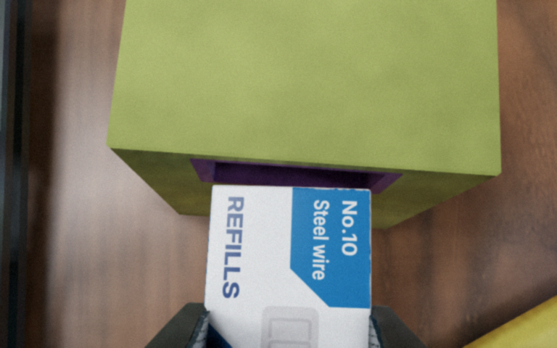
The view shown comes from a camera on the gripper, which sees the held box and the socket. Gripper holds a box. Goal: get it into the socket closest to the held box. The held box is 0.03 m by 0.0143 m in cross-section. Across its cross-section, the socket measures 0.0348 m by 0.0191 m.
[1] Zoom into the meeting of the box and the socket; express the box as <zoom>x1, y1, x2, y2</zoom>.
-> <zoom>110, 8, 450, 348</zoom>
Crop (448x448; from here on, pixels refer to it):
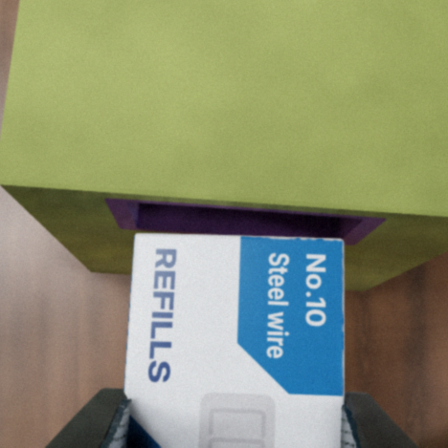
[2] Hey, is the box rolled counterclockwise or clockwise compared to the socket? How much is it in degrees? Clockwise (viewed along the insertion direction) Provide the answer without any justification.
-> 4.3 degrees counterclockwise
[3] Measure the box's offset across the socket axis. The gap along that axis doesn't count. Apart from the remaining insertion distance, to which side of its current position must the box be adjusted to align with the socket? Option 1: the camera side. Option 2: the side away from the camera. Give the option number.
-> 2
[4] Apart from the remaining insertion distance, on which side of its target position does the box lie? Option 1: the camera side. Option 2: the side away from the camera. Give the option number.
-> 1
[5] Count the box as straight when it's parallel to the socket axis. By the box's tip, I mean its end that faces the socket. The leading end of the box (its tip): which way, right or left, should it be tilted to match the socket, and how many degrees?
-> Right, 1.6°
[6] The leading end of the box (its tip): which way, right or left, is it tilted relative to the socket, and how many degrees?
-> Left, 1.6°
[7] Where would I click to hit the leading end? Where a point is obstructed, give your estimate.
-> (239, 244)
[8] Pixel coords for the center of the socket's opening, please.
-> (241, 223)
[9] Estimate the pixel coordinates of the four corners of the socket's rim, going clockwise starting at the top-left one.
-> (126, 201), (365, 218), (338, 242), (137, 228)
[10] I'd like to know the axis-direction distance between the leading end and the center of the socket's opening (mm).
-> 4.0
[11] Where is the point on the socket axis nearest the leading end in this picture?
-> (240, 248)
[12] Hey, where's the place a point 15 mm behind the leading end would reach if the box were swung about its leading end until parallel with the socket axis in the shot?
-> (233, 344)
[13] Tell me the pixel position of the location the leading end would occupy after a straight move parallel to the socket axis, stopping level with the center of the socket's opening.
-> (240, 218)
